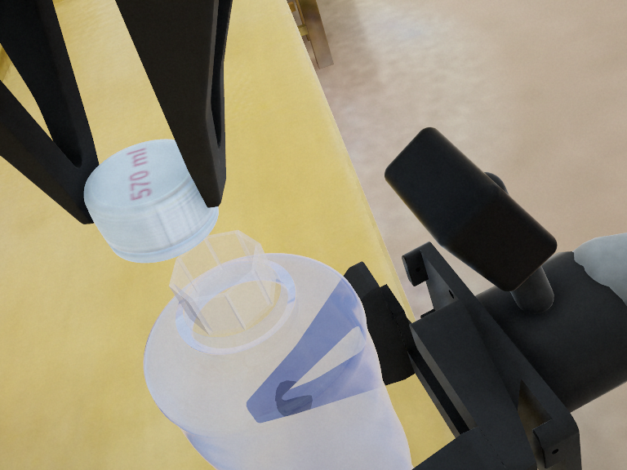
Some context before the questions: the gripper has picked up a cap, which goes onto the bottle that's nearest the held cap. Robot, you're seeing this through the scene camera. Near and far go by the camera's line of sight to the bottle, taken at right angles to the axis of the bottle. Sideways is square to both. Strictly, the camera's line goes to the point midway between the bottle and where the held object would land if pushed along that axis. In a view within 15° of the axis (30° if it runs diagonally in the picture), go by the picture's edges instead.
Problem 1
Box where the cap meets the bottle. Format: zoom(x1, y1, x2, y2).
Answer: zoom(80, 110, 320, 350)
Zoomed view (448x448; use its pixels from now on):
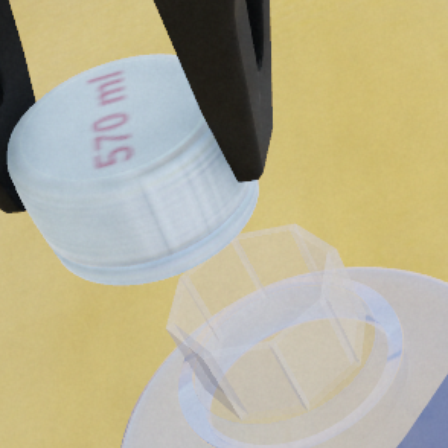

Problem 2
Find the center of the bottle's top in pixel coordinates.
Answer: (251, 287)

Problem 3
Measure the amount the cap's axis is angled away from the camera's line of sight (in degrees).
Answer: 53

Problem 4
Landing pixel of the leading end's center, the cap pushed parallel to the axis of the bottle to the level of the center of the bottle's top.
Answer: (184, 258)

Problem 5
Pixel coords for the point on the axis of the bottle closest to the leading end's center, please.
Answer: (224, 240)

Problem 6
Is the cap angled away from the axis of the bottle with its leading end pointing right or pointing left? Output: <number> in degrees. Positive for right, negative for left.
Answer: -5

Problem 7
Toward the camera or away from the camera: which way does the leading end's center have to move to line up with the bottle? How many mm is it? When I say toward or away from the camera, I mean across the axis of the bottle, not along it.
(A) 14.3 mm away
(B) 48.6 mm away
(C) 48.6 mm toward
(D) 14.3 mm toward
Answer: D

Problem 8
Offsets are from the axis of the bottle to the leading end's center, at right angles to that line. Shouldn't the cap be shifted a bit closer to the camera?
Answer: Yes

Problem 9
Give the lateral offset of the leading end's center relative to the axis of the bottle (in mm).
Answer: 15.7
